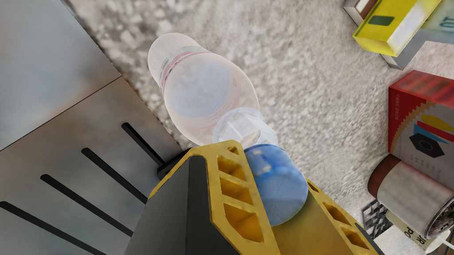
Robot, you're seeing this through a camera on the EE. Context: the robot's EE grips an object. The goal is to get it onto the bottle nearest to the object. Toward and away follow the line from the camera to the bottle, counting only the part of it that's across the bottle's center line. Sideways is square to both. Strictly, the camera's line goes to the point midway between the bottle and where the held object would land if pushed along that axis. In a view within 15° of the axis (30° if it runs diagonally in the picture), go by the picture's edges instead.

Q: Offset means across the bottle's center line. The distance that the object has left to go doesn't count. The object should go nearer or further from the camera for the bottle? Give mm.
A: Nearer, 4.4 mm.

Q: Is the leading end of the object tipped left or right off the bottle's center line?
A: right

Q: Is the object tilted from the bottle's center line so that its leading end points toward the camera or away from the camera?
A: away

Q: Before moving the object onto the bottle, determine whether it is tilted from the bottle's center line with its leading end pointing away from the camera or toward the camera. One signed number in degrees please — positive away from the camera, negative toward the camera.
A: 10
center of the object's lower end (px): (258, 173)
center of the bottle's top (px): (255, 151)
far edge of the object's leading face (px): (275, 192)
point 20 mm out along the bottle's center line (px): (278, 177)
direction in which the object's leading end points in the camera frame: [-0.19, -0.41, 0.89]
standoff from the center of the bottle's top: 7.6 mm
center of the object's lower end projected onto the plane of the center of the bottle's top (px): (251, 163)
